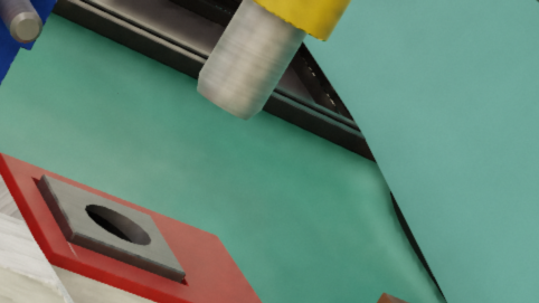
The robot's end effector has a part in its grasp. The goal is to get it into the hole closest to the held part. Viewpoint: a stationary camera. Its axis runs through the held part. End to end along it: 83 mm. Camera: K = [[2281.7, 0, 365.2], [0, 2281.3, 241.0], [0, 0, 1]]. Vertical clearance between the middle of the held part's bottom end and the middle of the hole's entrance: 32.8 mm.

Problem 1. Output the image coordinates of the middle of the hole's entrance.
(118,224)
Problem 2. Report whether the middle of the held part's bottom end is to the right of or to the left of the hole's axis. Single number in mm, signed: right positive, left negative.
6.1
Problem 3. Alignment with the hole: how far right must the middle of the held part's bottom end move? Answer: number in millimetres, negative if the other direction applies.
-6.1
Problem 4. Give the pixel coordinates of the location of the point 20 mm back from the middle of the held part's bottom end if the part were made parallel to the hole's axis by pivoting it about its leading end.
(272,17)
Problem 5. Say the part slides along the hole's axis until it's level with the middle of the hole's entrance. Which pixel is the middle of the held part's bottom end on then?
(142,244)
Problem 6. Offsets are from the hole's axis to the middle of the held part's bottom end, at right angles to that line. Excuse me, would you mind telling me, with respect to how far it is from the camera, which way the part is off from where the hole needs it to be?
Too near the camera
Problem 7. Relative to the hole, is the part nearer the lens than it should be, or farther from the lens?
Nearer
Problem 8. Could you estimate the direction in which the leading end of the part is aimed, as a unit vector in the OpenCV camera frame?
[-0.52, 0.84, 0.13]
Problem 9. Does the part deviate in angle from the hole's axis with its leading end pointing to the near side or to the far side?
near side
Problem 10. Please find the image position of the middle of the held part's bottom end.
(222,104)
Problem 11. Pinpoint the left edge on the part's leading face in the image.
(194,87)
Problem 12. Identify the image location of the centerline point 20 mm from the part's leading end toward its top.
(275,17)
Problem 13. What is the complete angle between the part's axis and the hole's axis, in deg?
7 deg
